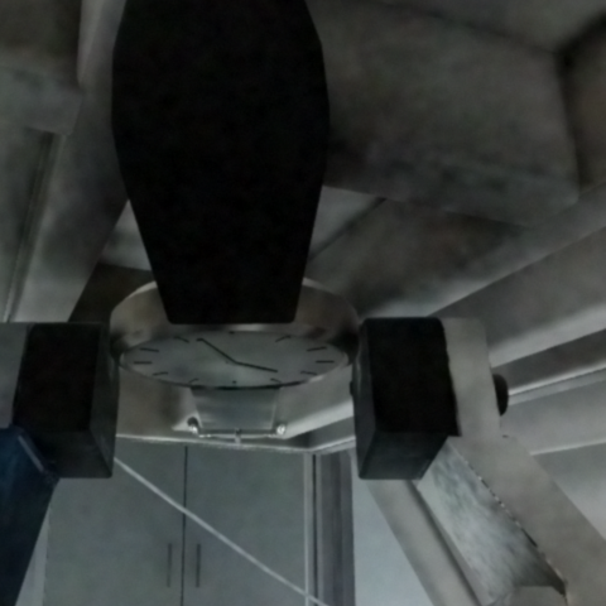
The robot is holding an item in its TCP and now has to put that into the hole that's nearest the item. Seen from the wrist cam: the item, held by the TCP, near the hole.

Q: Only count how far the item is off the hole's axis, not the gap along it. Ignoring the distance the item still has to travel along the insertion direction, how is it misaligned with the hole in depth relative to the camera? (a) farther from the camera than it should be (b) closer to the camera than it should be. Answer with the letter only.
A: b
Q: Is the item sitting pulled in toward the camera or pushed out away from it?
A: Pulled in toward the camera, 4 mm.
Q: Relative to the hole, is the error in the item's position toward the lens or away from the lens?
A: Toward the lens
